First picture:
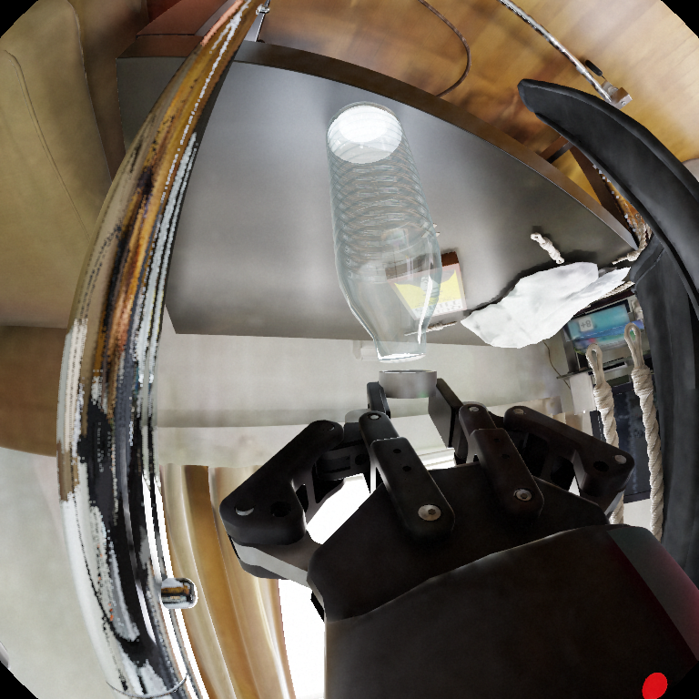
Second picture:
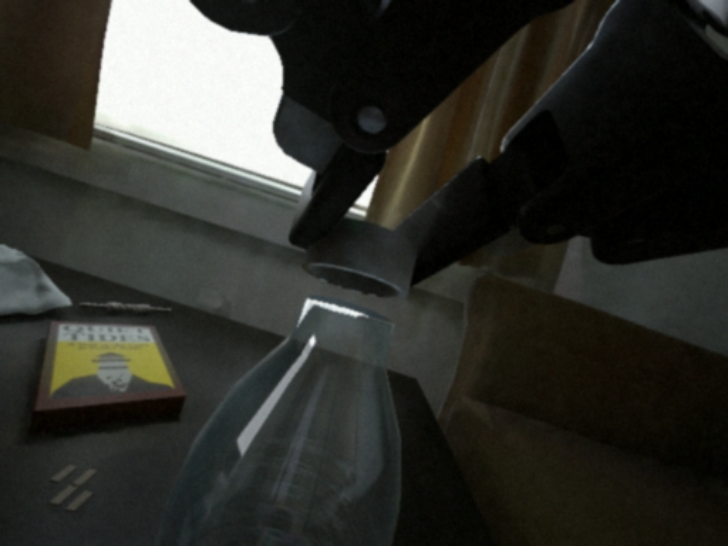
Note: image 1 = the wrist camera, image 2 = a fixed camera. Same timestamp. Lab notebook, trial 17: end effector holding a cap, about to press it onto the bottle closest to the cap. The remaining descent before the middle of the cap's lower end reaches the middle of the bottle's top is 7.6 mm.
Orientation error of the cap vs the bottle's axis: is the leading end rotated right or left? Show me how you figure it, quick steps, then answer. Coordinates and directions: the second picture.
Leading end at (354, 282)
10 mm back along its center line: (363, 249)
If it were straight, that would be at (365, 247)
The difference has a component of 1.3 px left
At about 3.61 px/mm, that's 1.3 / 3.61 = 0.4 mm
Its rear end leans asin(0.4 / 10) = 2° that way, so its leading end points right
Final answer: right
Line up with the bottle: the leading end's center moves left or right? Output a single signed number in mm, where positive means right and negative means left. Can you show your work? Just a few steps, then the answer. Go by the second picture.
Leading end at (354, 282), bottle at (350, 309)
Gap along the axis ≈ 7.6 mm
Pushed straight on, it lands at (345, 308)
Its miss has a component of 5.3 px left
Scale that way ≈ 3.62 px/mm
Offset = 5.3 / 3.62 = 1.5 mm
Final answer: 1.5
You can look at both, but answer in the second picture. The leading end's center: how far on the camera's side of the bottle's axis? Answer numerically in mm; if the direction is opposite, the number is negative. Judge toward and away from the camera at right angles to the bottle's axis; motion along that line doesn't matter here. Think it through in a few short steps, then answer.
The second picture: leading end at (354, 282), bottle at (350, 309)
The first picture: leading end at (407, 371), bottle at (402, 357)
Let g be the gap along the axis, d the offset away from the second picture's camera, and s the offset to the right in the second picture
s ≈ -1.5 mm
In the second picture it looks 7.3 mm out along the axis: 0.98 g + 0.18 d = 7.3
In the first picture it looks 1.6 mm across the axis (right is positive): -0.55 d - 0.83 s = 1.6
Solving: g = 7.6 mm, d = -0.6 mm
Final answer: 0.6
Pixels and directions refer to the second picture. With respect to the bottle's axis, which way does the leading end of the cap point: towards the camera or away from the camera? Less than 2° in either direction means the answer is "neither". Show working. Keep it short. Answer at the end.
If it were straight, the cap would be seen about 85° from end-on
It's seen about 101° from end-on
Its rear end leans 101 - 85 = 16° away from the camera, so its leading end points towards the camera
Final answer: towards
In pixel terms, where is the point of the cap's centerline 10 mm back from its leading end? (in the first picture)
(407, 390)
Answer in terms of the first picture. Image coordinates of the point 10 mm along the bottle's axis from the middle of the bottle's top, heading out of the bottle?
(405, 376)
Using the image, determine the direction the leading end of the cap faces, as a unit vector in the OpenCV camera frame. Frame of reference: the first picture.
[-0.02, -1.00, 0.02]
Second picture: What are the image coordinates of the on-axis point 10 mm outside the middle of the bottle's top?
(361, 275)
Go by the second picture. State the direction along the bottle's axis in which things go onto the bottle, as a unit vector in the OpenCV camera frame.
[-0.31, 0.95, 0.04]
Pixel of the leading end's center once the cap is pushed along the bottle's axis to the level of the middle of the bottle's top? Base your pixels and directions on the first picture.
(405, 356)
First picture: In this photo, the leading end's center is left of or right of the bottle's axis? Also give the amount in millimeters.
right, 1.6 mm
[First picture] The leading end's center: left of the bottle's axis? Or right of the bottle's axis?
right
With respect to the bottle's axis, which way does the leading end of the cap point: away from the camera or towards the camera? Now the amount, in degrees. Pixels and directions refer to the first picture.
towards, 14°
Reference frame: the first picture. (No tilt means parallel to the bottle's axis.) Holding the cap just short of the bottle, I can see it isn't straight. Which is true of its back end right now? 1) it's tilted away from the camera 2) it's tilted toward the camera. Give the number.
1
